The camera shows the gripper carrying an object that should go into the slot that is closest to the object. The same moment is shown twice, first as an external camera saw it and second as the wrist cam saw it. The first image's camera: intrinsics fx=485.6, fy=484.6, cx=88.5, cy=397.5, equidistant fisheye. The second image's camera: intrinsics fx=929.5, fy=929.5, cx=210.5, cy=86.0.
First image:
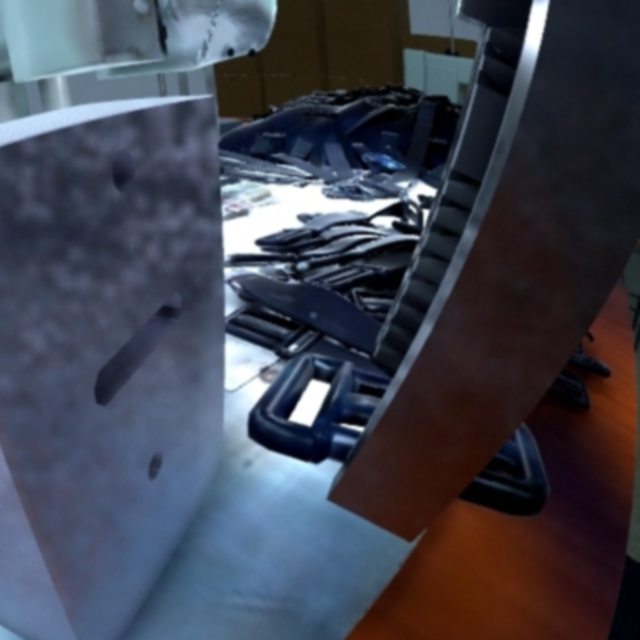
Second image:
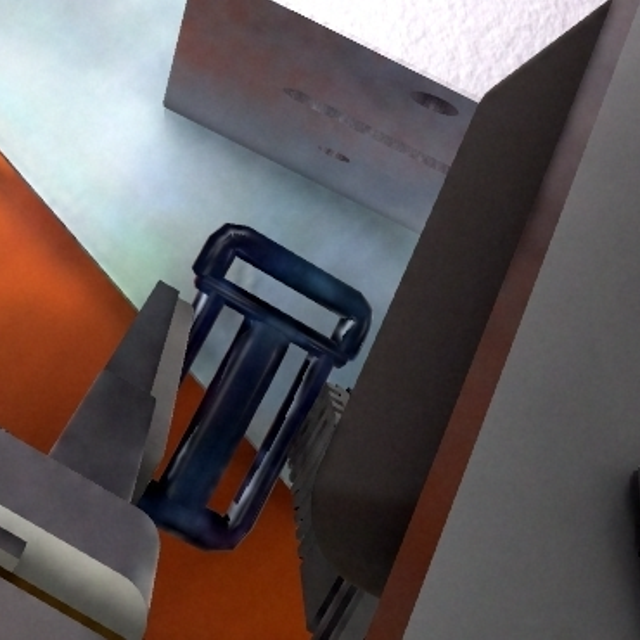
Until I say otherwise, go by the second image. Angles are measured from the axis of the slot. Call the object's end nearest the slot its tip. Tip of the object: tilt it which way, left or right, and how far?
3° to the left
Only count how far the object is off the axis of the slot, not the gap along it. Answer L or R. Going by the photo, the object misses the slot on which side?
L
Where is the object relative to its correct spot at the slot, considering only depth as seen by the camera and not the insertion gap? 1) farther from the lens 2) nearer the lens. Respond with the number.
1
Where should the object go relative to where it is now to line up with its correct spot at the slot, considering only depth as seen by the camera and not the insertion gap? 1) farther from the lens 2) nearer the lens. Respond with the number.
2
